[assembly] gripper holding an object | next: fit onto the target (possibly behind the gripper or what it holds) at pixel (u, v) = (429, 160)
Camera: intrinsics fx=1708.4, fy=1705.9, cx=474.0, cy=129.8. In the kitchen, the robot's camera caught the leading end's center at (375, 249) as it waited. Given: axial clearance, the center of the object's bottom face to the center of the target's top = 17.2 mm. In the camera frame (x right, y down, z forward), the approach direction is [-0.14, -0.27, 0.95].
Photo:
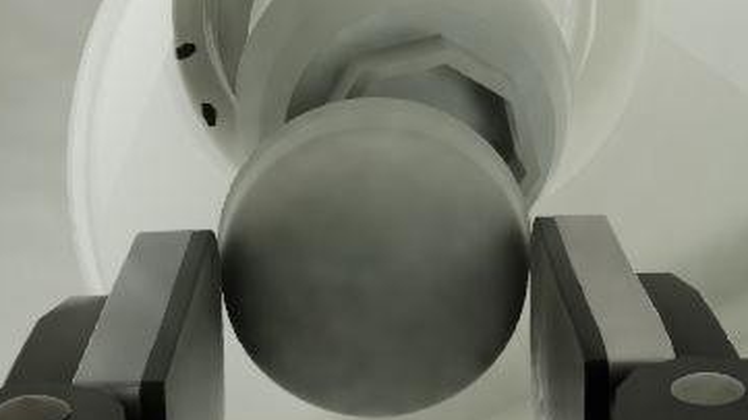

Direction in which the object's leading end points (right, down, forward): [-0.05, -0.26, 0.96]

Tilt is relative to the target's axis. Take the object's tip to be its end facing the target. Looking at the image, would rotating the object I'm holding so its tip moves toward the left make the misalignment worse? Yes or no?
No

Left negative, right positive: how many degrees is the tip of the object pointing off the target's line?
4°
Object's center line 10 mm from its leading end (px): (375, 286)

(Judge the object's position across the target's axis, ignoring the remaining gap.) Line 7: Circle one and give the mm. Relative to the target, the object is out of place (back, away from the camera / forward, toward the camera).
Back, away from the camera, 1 mm
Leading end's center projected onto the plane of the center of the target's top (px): (361, 193)

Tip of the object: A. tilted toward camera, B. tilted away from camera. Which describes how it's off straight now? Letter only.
B

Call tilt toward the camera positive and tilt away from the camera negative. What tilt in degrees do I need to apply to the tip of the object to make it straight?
+2°
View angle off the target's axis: 18°
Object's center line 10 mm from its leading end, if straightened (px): (384, 287)

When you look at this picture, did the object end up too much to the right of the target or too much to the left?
left

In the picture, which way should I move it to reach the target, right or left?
right
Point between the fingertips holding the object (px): (375, 310)
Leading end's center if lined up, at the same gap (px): (450, 213)
